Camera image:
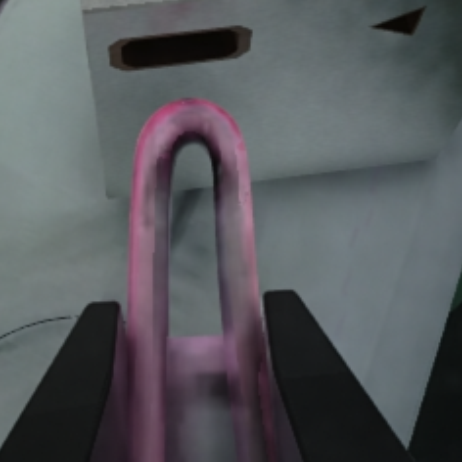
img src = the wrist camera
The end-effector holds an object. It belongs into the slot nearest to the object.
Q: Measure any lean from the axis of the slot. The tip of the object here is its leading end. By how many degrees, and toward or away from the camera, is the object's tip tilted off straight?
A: 4 degrees, away from the camera.
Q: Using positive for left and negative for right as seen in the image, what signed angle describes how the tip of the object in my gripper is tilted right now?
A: -6°
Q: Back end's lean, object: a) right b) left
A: b
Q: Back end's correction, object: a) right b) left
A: a
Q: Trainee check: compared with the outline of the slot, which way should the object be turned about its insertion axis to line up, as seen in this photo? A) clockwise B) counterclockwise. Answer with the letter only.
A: A
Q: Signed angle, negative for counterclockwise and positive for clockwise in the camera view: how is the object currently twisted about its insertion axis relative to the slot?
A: -5°
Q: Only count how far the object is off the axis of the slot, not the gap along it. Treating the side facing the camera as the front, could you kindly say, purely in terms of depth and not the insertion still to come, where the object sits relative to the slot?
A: Behind it
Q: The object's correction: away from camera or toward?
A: Toward the camera.
